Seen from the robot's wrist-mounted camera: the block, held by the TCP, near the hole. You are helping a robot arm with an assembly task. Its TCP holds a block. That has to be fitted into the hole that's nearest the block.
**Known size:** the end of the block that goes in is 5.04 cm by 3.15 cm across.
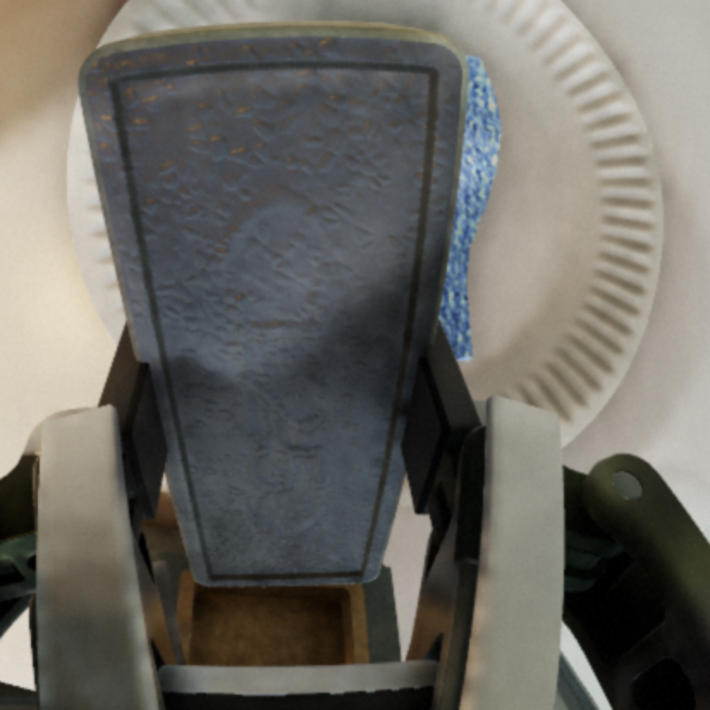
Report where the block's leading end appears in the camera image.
(285, 541)
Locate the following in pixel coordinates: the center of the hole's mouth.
(273, 629)
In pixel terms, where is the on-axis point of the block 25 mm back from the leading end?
(285, 486)
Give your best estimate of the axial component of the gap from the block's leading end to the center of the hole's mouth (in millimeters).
24.3
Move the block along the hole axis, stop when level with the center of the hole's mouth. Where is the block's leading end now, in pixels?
(272, 579)
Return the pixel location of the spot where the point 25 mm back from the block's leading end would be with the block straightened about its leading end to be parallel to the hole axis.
(301, 488)
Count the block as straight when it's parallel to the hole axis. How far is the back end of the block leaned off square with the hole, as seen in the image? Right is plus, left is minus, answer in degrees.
-10°
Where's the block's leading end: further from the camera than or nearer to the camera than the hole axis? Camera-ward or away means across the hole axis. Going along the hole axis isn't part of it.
Further
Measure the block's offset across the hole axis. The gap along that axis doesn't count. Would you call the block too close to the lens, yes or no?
No
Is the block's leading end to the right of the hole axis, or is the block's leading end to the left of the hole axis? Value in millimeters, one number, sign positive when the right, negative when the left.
-5.6
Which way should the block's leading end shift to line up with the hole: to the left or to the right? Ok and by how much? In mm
5.6 mm right
